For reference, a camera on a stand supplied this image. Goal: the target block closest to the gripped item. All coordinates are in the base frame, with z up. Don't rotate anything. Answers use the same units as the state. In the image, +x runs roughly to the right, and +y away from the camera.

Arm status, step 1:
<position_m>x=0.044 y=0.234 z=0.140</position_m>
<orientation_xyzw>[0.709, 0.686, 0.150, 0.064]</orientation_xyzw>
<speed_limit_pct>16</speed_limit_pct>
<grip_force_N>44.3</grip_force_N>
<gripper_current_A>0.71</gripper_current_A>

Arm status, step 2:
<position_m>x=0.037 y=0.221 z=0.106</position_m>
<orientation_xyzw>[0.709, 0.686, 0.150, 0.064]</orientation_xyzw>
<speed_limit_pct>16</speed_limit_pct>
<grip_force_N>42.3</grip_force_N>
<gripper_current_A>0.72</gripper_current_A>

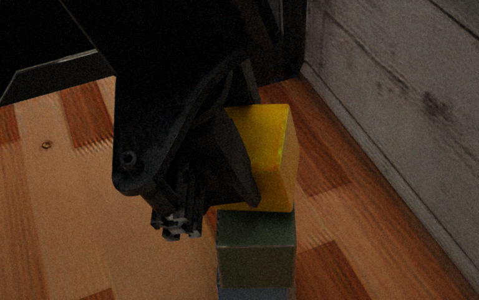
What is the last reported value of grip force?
42.3 N

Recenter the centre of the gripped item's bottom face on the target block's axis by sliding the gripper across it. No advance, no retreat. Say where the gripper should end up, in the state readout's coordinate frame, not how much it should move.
x=0.036 y=0.210 z=0.106

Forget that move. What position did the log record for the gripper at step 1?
x=0.044 y=0.234 z=0.140

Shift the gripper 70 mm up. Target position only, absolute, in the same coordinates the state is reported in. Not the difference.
x=0.037 y=0.221 z=0.176
